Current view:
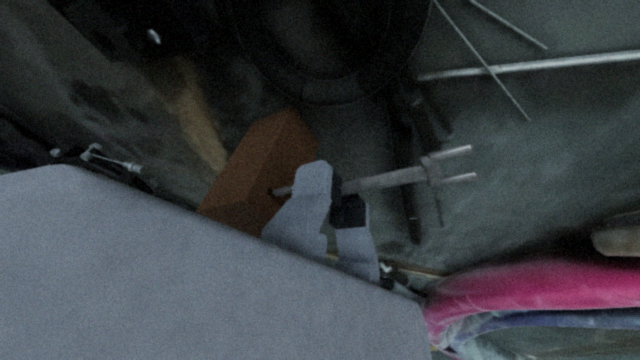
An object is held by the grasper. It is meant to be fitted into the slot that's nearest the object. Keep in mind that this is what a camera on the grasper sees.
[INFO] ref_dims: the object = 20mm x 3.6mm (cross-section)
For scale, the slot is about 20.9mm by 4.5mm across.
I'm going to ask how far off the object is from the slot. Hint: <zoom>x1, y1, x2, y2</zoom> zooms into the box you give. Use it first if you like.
<zoom>220, 130, 380, 290</zoom>
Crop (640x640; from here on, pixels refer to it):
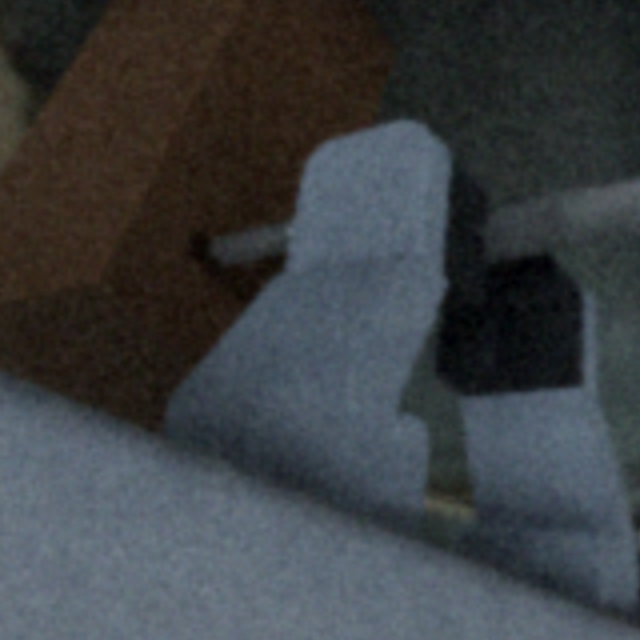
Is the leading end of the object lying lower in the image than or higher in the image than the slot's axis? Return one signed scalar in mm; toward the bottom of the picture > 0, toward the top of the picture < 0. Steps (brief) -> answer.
Leading end at [244, 284], slot at [232, 279]
Gap along the axis ≈ 0.7 mm
Pushed straight in, it lands at [241, 284]
Its miss has a component of 6.7 px toward the bottom of the picture
Scale that way ≈ 6.58 px/mm
Offset = 6.7 / 6.58 = 1.0 mm
Answer: +1.0
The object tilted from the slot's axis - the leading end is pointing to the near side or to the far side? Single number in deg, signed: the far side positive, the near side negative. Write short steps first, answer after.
If it were straight, the object would be seen about 49° from end-on
It's seen about 50° from end-on
Its rear end leans 50 - 49 = 1° to the far side, so its leading end points to the near side
Answer: -1
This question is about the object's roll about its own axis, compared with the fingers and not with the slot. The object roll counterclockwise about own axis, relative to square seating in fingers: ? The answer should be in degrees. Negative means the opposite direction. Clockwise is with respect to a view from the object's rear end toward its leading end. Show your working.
Across its leading end, its midline runs from [205, 242] to [281, 322]
Square in the fingers, that would run from [200, 256] to [285, 308]
So it's rolled about 14° clockwise
Answer: -14
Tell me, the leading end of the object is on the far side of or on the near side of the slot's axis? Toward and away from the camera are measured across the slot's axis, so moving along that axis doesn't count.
far side
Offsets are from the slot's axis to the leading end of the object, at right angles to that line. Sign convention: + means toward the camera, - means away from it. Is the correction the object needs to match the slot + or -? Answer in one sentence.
The correction is +.
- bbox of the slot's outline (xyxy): [186, 232, 274, 324]
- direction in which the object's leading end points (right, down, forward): [-0.84, 0.20, 0.50]
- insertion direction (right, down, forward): [-0.84, 0.19, 0.51]
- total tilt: 1 deg
